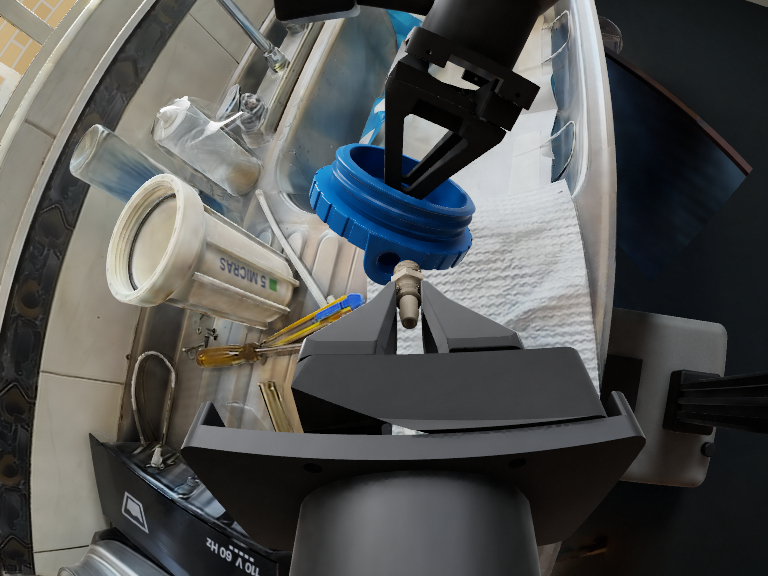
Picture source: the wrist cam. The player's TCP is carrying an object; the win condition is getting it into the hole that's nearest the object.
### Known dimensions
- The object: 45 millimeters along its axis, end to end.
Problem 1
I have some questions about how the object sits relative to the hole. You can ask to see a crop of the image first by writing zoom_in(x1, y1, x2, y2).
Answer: zoom_in(330, 170, 500, 340)
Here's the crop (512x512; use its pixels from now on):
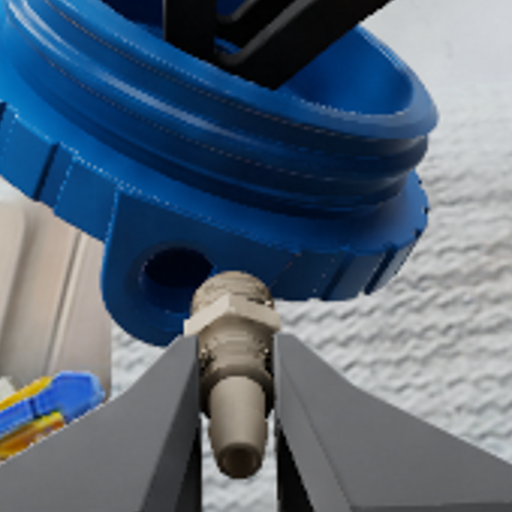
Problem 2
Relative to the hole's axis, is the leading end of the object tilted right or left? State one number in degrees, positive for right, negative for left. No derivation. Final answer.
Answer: 1
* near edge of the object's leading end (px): (231, 270)
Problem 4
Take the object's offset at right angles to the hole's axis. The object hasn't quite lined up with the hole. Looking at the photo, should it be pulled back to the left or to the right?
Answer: It should be pulled back to the left.
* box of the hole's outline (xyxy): [130, 244, 227, 327]
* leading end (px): (233, 308)
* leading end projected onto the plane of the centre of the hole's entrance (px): (227, 251)
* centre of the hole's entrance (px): (179, 286)
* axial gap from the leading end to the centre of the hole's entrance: 18 mm
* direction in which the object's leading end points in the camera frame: [0.03, -0.47, 0.88]
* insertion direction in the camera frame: [0.00, -0.58, 0.81]
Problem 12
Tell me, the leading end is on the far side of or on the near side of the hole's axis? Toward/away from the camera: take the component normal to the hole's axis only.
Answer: near side
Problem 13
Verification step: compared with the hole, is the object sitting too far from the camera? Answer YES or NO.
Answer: NO
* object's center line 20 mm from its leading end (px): (235, 368)
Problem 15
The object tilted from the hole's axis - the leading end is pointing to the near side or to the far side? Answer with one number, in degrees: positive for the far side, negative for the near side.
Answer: 8
